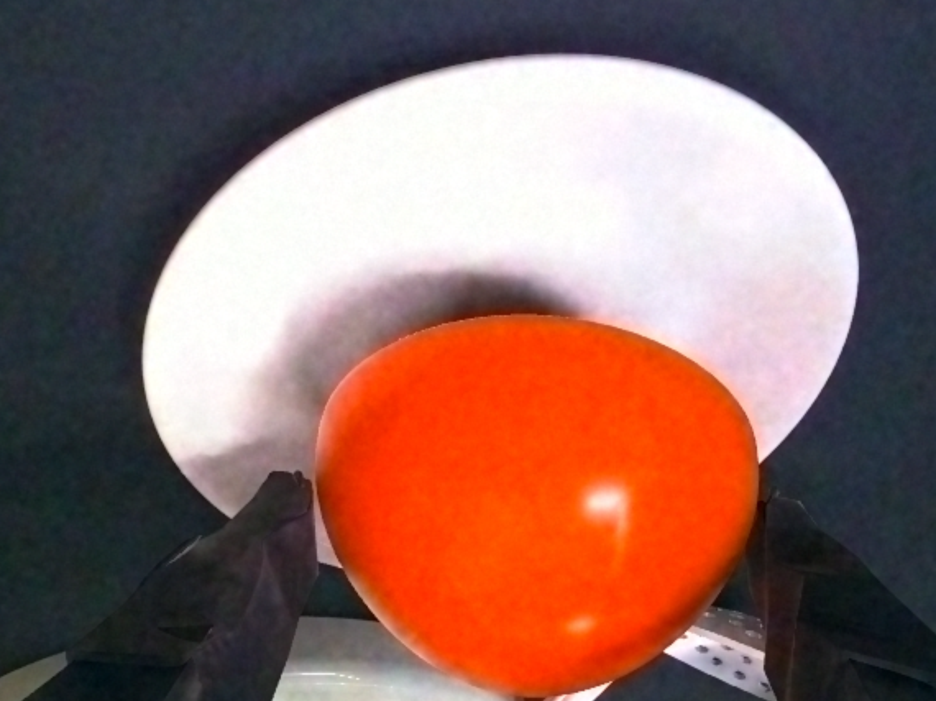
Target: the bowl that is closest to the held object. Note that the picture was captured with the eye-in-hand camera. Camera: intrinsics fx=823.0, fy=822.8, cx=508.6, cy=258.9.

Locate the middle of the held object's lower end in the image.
[534, 464]
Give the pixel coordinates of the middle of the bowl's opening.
[522, 382]
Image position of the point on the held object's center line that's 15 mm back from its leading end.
[529, 569]
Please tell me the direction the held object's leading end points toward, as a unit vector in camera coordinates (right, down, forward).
[0.06, -0.65, 0.75]
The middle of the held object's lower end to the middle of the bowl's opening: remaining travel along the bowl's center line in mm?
11.1 mm
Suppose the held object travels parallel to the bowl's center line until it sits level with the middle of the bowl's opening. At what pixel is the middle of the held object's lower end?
[519, 401]
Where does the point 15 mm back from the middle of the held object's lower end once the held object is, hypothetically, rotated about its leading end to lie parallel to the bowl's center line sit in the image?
[558, 566]
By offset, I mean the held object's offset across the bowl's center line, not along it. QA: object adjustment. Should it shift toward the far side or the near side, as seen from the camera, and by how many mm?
Near side, 3.9 mm
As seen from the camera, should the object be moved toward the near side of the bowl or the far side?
near
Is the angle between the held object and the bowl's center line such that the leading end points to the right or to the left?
right
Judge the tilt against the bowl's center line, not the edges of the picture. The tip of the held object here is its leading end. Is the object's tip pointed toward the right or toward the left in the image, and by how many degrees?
Toward the right, 13.5°
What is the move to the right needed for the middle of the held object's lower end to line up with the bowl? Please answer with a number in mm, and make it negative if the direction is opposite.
1.0
